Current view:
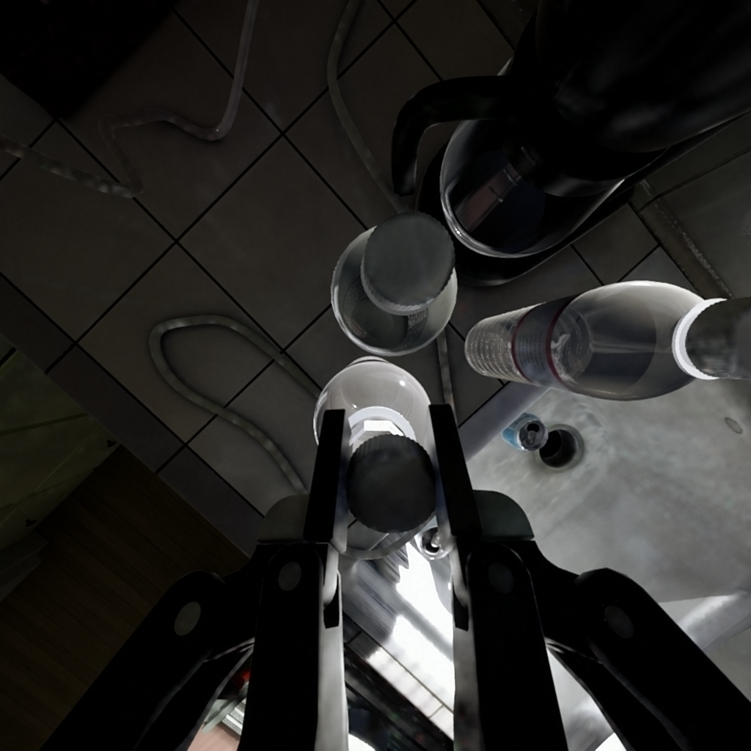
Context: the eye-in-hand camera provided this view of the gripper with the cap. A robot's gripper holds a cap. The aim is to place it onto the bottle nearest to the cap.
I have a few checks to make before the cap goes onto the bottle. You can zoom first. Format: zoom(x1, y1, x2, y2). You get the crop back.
zoom(300, 430, 480, 610)
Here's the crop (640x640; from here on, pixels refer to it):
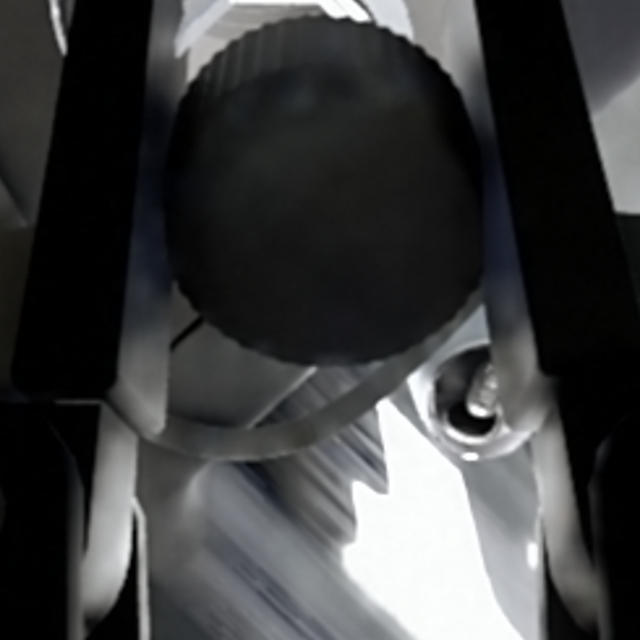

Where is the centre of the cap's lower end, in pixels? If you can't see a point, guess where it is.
(322, 154)

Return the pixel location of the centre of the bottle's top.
(275, 102)

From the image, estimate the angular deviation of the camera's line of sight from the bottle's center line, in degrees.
24

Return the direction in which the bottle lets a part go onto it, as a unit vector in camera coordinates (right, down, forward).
[-0.04, -0.10, 0.99]

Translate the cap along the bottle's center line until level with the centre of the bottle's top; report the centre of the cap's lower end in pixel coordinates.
(320, 144)

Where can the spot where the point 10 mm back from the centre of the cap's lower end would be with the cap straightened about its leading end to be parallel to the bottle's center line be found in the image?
(333, 210)

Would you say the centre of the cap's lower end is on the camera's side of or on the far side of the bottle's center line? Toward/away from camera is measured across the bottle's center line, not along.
far side

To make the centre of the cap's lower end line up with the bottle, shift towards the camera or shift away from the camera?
towards

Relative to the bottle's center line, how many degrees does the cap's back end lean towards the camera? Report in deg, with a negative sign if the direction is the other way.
-5

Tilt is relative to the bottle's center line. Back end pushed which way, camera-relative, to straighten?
Toward the camera.

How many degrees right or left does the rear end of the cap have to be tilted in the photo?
5° right.

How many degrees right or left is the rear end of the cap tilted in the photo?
5° left.

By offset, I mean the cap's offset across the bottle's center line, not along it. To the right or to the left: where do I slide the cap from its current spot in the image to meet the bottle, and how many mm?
To the left, 3.8 mm
